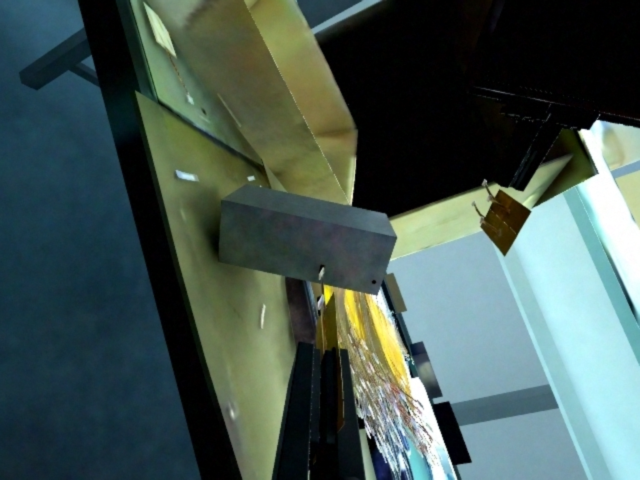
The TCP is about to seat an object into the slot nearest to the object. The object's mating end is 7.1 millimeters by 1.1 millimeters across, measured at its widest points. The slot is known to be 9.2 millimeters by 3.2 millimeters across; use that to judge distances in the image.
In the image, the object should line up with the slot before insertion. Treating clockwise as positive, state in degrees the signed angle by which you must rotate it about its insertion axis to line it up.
-14°

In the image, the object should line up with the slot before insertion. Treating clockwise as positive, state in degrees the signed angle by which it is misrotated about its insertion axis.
+14°

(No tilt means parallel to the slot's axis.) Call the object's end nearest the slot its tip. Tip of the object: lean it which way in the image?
Right

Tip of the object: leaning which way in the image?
Left

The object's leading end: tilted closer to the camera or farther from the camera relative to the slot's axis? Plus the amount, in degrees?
1° farther

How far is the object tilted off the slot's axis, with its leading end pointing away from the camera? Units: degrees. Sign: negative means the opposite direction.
1

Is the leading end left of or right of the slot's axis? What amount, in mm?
0 mm

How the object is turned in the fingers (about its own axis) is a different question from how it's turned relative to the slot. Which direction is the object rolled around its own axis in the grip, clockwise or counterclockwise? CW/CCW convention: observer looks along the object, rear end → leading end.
Clockwise

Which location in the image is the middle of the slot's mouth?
x=321, y=270

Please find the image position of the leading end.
x=321, y=271

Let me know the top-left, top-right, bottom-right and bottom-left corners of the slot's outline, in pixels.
x=320, y=264, x=325, y=265, x=322, y=276, x=318, y=275

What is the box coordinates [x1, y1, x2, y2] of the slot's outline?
[318, 264, 325, 276]

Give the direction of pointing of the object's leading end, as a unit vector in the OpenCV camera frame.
[-0.01, -0.38, 0.92]

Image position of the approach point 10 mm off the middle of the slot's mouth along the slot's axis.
x=320, y=278

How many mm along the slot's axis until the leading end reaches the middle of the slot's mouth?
1 mm
